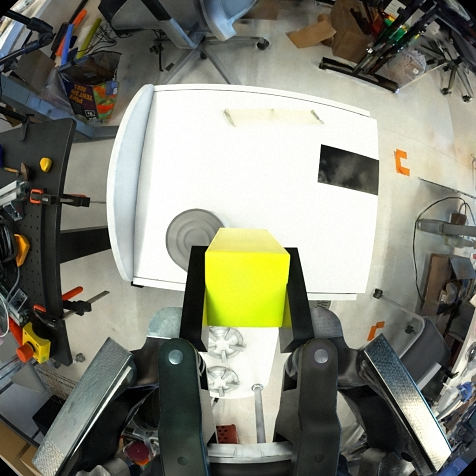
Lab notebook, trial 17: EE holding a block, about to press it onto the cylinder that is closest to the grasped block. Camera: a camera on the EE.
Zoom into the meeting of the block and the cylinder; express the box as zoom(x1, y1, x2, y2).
zoom(100, 130, 380, 410)
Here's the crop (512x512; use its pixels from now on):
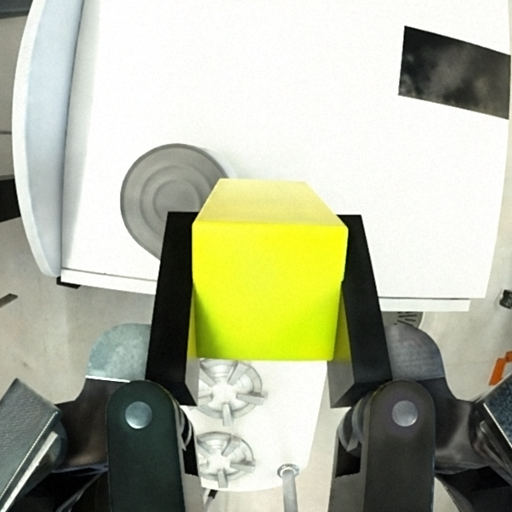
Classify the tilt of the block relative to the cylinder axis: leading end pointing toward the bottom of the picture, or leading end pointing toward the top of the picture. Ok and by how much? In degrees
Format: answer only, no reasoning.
5° up
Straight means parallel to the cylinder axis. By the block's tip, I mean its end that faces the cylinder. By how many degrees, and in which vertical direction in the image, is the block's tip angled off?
5° up
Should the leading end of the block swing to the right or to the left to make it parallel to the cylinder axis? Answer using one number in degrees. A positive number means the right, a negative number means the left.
0
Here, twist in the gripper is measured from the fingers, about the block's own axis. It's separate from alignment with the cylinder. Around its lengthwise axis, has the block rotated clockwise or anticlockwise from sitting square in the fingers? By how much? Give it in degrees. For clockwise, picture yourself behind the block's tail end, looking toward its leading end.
1° clockwise
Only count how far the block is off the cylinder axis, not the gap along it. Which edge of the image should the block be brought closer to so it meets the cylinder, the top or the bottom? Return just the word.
top
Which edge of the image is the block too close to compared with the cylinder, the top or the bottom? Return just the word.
bottom
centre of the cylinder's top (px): [174, 205]
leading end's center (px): [261, 223]
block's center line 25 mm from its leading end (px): [263, 245]
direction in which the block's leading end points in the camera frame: [0.00, -0.18, 0.98]
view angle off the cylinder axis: 13°
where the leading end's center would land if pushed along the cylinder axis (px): [260, 218]
